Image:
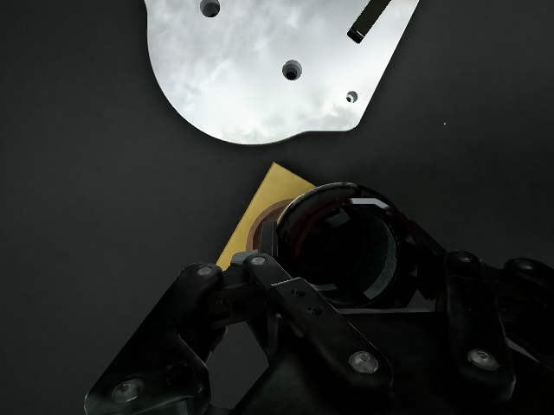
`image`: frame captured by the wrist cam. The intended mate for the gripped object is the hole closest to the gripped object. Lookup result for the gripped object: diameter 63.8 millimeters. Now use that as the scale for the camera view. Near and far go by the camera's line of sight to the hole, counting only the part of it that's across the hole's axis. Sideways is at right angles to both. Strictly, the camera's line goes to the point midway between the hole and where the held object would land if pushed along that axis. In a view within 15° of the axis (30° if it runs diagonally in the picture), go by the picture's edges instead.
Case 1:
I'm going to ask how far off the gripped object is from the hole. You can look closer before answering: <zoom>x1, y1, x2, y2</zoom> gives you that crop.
<zoom>210, 150, 470, 410</zoom>
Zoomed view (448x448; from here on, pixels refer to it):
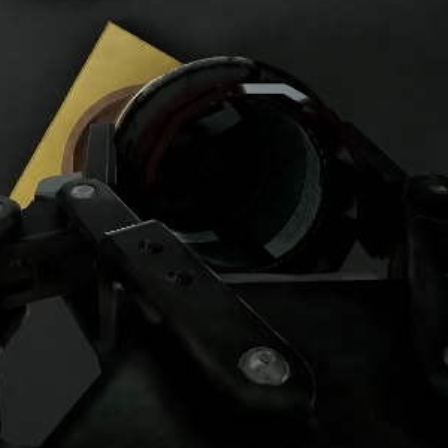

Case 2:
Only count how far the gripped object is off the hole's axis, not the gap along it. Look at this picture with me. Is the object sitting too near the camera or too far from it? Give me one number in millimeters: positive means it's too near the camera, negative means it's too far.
+3.6 mm

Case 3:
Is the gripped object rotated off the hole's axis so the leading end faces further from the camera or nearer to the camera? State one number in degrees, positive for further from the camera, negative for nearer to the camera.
+8

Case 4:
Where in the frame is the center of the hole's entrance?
[150, 171]

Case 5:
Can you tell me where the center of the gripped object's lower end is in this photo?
[184, 150]

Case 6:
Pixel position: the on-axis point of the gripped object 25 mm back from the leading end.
[193, 155]

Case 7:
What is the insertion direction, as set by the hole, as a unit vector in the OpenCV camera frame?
[-0.02, -0.14, 0.99]

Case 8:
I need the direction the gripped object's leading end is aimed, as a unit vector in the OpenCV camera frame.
[-0.01, 0.01, 1.00]

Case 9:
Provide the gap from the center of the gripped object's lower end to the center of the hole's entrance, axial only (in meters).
0.0047 m

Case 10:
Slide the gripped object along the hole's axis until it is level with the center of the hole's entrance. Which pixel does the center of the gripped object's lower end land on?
[183, 147]

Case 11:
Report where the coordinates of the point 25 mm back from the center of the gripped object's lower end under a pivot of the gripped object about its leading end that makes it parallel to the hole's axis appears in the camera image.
[194, 165]

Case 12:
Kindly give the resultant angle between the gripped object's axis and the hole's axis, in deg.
8°

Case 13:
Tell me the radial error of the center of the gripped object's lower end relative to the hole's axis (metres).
0.0172 m
